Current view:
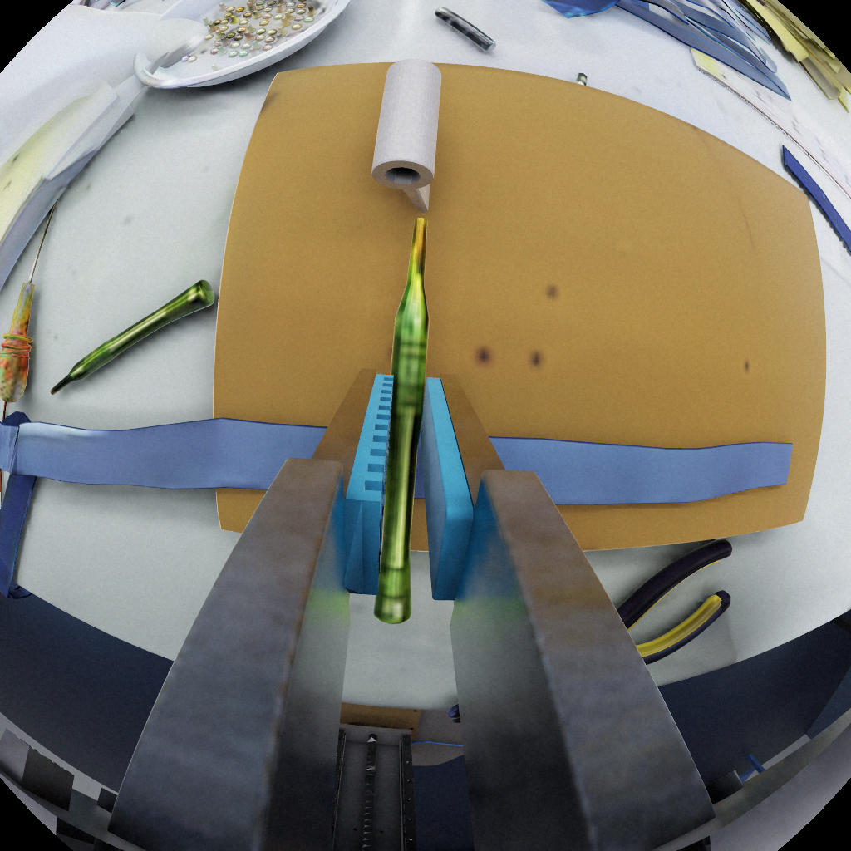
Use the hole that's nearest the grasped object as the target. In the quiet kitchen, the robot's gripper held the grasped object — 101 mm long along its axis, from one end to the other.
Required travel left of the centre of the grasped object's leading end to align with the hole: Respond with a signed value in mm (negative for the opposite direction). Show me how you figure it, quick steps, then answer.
Leading end at [421, 220], hole at [402, 176]
Gap along the axis ≈ 12.8 mm
Pushed straight in, it lands at [424, 176]
Its miss has a component of 22.1 px right
Scale that way ≈ 3.99 px/mm
Offset = 22.1 / 3.99 = 5.5 mm
Answer: 5.5
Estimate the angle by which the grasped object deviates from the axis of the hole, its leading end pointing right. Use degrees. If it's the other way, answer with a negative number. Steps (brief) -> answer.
Leading end at [421, 220]
50 mm back along its center line: [404, 426]
If it were straight, that would be at [406, 425]
The difference has a component of 2.9 px left
At about 4.3 px/mm, that's 2.9 / 4.3 = 0.7 mm
Its back end leans asin(0.7 / 50) = 1° that way, so its leading end points right
Answer: 1
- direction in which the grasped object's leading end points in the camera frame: [0.08, -0.99, -0.11]
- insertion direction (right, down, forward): [0.07, -0.99, -0.12]
